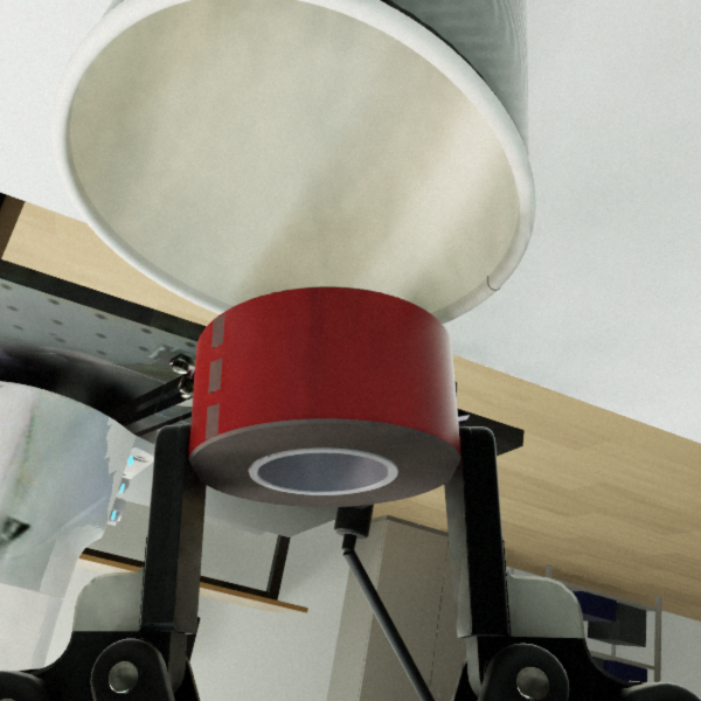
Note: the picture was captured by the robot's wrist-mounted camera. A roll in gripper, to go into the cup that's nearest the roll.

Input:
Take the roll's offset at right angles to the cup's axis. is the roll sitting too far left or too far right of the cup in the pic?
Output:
too far right
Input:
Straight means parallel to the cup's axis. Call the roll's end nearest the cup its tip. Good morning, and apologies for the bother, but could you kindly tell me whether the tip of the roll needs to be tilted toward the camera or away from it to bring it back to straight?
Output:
Toward
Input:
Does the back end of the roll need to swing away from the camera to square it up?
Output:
Yes
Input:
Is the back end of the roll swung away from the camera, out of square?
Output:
No
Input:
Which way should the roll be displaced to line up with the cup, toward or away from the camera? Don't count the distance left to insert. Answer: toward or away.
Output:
toward
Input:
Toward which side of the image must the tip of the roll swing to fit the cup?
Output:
Right
